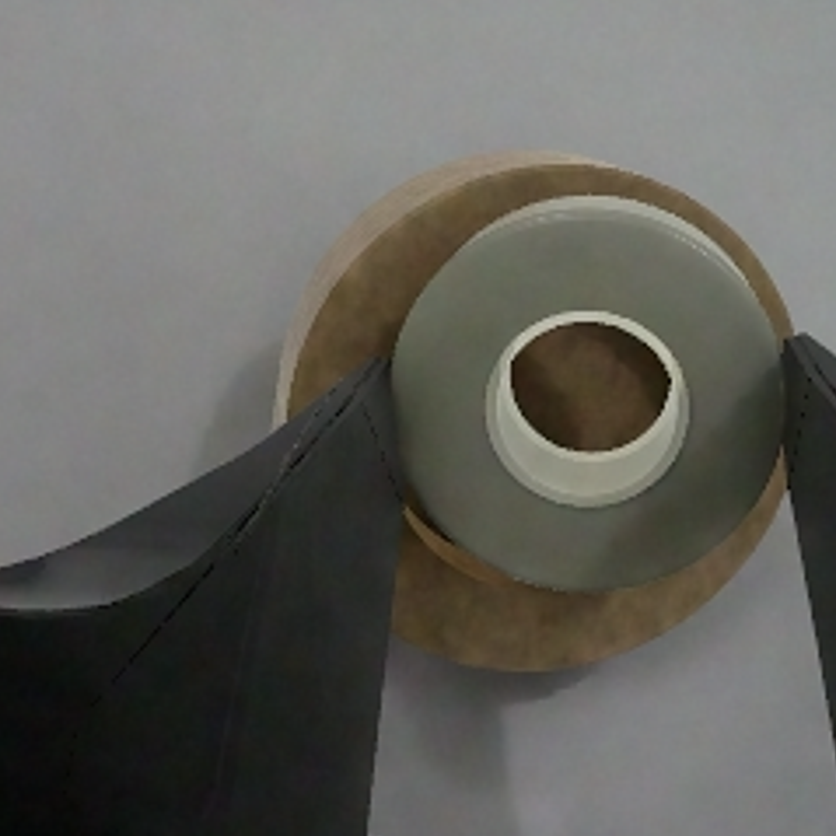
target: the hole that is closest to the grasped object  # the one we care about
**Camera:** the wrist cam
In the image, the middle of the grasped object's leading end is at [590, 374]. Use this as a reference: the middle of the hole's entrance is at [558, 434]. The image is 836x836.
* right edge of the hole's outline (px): [720, 420]
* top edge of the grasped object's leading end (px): [591, 194]
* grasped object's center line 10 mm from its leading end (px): [588, 393]
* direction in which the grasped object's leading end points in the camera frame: [0.05, -0.10, 0.99]
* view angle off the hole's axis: 23.3 degrees
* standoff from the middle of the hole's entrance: 12.0 mm
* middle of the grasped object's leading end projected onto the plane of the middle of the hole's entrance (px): [567, 352]
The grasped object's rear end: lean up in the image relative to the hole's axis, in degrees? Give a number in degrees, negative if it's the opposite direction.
2.0
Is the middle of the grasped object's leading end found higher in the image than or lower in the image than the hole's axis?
higher
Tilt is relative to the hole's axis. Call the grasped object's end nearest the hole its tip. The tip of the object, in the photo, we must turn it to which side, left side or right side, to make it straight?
left
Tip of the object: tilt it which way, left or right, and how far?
17.5° to the left
